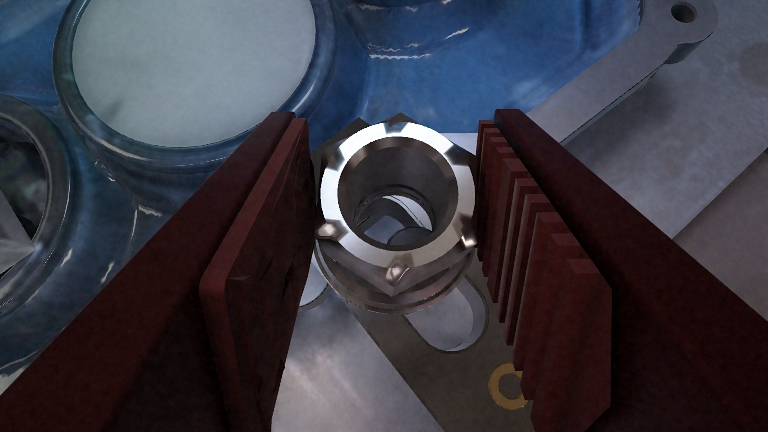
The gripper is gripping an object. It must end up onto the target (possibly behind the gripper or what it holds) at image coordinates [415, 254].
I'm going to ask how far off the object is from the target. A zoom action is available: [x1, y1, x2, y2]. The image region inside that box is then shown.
[320, 170, 540, 390]
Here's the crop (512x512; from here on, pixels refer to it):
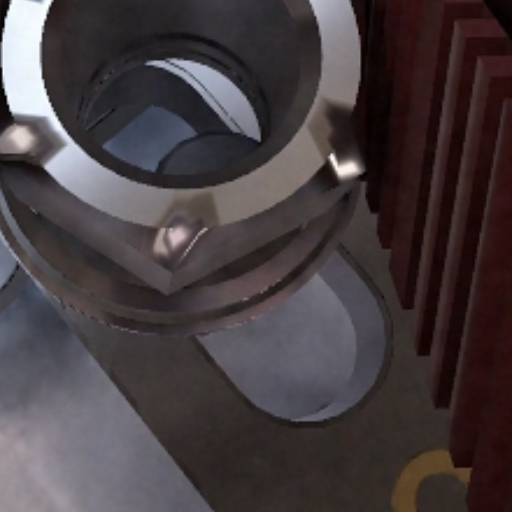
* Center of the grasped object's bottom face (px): [171, 144]
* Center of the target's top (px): [223, 197]
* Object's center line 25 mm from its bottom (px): [181, 50]
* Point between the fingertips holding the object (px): [174, 12]
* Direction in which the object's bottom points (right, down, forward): [0.00, 0.27, 0.96]
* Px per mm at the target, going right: 10.4
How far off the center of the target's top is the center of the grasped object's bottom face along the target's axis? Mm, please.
Hard to tell from nearly end-on: probably 3 to 14 mm. A look from the side would settle it.
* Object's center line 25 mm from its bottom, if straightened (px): [175, 45]
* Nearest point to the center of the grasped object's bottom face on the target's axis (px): [231, 168]
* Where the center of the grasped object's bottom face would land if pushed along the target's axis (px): [170, 176]
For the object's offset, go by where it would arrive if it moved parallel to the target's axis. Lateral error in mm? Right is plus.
-5.1 mm
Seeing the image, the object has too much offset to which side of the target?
The left
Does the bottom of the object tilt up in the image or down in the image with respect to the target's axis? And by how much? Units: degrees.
Up, 1°
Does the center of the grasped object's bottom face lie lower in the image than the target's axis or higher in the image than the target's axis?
Higher
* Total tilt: 1°
